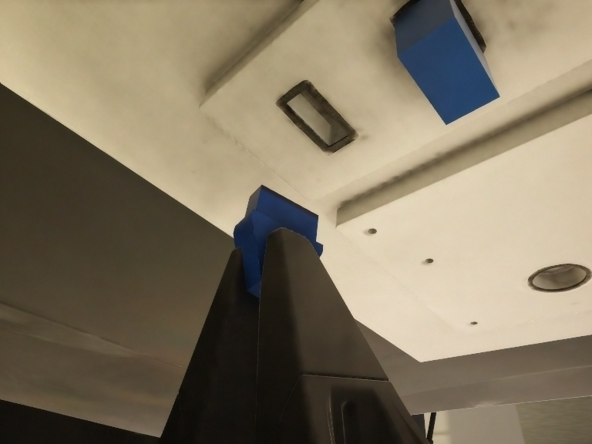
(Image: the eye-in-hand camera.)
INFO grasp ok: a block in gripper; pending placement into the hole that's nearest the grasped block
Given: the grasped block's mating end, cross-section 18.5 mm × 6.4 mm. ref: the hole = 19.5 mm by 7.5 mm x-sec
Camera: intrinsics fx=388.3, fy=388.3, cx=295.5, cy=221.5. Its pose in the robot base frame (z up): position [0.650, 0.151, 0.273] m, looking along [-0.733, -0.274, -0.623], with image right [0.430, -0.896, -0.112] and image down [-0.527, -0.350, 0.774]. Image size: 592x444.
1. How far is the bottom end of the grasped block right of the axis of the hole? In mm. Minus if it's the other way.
-5.5
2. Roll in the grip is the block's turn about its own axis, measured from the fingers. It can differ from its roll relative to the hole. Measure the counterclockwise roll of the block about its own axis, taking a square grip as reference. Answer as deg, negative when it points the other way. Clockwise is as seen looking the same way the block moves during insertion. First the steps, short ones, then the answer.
Across its leading end, its midline runs from (255, 190) to (311, 220)
Square in the fingers, that would run from (260, 186) to (306, 223)
So it's rolled about 13° counterclockwise
Final answer: 13
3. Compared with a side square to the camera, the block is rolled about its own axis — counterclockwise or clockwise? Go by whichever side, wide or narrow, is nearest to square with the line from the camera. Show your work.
Across its leading end, its midline runs from (255, 190) to (311, 220)
Square to the camera, that would run from (250, 200) to (318, 212)
So it's rolled about 28° clockwise
Final answer: clockwise
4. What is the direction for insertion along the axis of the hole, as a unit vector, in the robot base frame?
[0.00, 0.00, -1.00]
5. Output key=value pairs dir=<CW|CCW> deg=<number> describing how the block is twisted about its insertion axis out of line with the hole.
dir=CCW deg=12
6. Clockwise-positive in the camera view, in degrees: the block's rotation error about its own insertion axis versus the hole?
-12°
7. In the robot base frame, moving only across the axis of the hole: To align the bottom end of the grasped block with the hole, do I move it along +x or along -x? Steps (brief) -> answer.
Move right ≈ 5.5 mm, along [0.34, -0.94, 0.00]
Move farther from the camera ≈ -12.0 mm, along [-0.94, -0.34, 0.00]
x: 5.5 × 0.34 + -12.0 × -0.94 = 13.2 mm
Final answer: +x
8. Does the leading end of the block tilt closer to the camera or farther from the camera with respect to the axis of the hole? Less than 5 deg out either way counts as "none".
none
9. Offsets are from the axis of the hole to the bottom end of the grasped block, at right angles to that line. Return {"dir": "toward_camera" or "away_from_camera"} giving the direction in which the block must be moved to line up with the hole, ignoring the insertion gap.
{"dir": "toward_camera"}
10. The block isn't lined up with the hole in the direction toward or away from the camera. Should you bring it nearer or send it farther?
Nearer
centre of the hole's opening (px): (318, 120)
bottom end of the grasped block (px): (284, 206)
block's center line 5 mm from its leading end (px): (282, 220)
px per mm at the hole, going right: 3.5
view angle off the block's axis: 51 deg
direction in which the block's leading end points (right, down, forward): [0.11, -0.79, 0.61]
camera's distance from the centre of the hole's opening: 11.4 cm
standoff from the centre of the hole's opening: 23.3 mm
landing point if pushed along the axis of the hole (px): (294, 149)
